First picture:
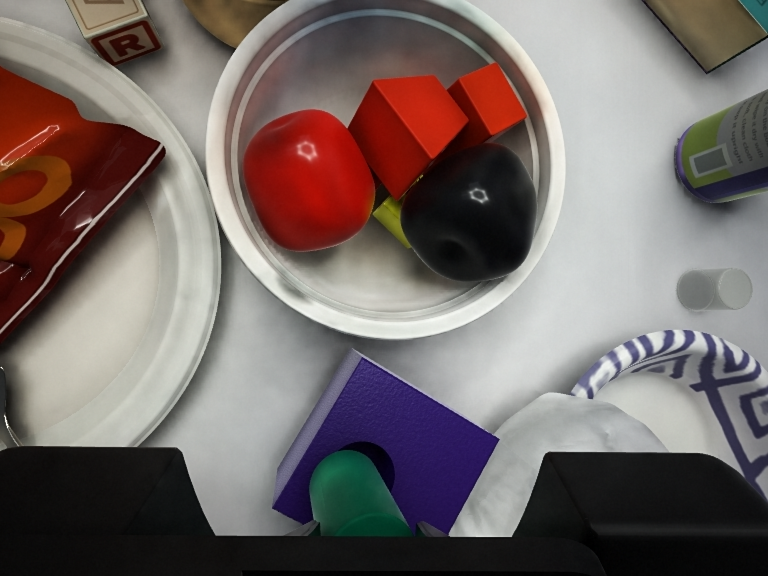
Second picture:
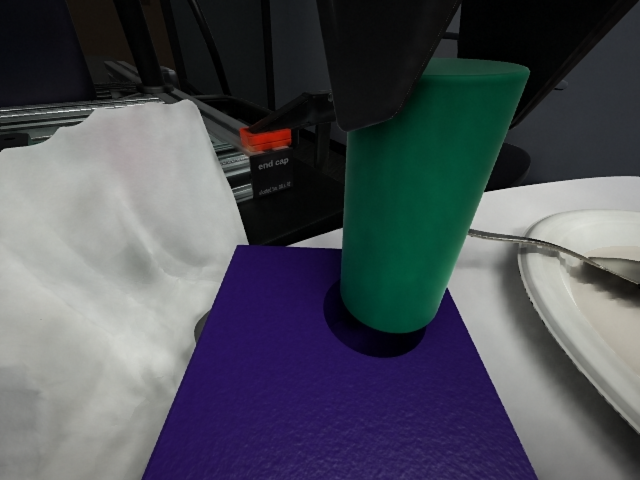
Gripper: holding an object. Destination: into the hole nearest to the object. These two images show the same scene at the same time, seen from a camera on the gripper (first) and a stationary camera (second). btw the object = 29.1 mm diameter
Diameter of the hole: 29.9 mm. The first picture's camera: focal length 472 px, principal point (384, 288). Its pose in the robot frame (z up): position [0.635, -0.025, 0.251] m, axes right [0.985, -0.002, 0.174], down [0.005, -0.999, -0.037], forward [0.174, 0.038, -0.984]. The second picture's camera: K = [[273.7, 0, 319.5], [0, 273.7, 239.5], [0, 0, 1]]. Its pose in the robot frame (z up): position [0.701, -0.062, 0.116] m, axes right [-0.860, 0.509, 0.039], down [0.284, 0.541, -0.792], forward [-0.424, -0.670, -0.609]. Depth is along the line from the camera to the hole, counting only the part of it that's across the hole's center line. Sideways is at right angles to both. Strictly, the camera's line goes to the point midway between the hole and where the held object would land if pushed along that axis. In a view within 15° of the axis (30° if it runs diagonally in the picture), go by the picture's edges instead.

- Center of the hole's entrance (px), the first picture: (360, 477)
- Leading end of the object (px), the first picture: (344, 484)
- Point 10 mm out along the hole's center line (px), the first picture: (363, 486)
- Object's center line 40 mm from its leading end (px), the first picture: (361, 532)
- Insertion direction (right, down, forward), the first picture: [-0.17, 0.04, 0.98]
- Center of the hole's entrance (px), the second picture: (373, 308)
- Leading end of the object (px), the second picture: (387, 292)
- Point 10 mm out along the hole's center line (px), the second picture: (379, 285)
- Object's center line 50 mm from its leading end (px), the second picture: (423, 116)
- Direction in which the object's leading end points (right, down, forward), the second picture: [0.01, 0.79, 0.61]
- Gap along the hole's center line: 1.5 mm
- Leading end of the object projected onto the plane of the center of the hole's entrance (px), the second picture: (386, 295)
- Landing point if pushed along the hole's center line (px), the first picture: (344, 483)
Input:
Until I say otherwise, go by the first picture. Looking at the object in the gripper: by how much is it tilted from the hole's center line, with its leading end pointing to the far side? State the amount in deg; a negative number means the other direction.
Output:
-2
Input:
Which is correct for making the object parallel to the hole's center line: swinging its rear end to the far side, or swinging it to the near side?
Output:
Near side
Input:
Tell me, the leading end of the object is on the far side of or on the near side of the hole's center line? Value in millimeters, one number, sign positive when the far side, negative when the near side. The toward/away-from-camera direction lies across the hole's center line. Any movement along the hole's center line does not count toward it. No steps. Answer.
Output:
0.0
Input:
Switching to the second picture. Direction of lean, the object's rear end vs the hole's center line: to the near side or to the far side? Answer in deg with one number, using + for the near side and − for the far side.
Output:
1
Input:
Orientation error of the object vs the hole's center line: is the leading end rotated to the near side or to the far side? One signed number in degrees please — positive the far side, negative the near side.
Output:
1
